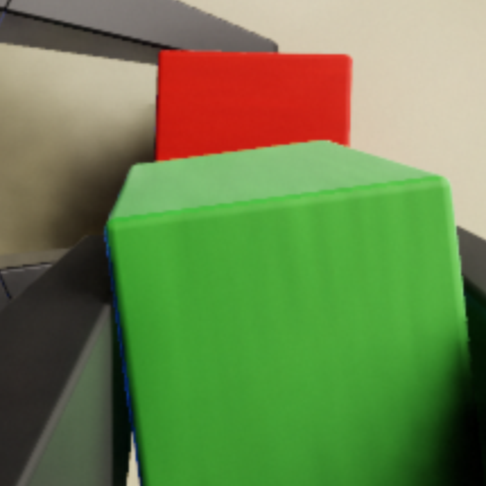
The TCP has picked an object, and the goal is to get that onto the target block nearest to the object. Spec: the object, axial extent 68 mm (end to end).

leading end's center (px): (241, 252)

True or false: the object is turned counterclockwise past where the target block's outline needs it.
True

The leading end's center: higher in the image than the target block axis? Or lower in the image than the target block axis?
lower

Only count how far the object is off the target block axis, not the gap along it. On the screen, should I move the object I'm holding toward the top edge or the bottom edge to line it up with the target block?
top
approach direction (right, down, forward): [0.12, 0.00, 0.99]

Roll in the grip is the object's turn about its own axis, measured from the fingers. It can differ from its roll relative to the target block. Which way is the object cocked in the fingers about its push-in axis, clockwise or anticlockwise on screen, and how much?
anticlockwise, 6°

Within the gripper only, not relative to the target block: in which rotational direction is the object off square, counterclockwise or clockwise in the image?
Counterclockwise
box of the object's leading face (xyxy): [128, 138, 352, 364]
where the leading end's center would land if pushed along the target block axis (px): (248, 242)

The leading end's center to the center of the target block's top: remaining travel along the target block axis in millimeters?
Can't tell exactly when looking along the axis: probably 11 to 31 mm. A side view would settle it.
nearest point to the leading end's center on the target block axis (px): (244, 143)
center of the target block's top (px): (250, 149)

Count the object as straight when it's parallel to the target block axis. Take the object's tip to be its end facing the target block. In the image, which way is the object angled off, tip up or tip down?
Tip up

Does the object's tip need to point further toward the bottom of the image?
Yes

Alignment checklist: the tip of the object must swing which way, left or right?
right
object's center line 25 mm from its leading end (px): (255, 282)
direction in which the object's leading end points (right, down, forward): [0.01, -0.08, 1.00]
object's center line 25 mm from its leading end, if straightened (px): (233, 264)
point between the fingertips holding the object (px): (257, 280)
